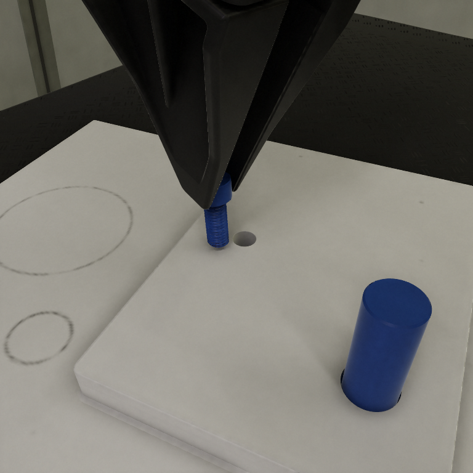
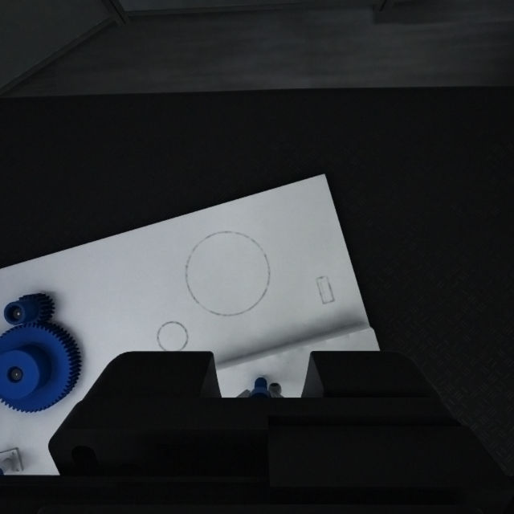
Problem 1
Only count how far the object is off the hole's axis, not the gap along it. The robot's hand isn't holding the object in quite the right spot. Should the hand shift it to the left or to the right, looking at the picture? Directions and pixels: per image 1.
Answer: It should shift it to the right.
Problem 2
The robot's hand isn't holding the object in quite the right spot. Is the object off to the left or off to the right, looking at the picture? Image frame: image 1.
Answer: It's off to the left.
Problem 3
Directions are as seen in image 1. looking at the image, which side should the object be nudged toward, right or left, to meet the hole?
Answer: right
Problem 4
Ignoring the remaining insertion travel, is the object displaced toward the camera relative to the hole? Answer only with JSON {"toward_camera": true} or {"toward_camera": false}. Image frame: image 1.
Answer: {"toward_camera": true}
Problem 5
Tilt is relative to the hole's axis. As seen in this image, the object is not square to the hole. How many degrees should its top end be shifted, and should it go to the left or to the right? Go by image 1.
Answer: 2.9 degrees, to the right
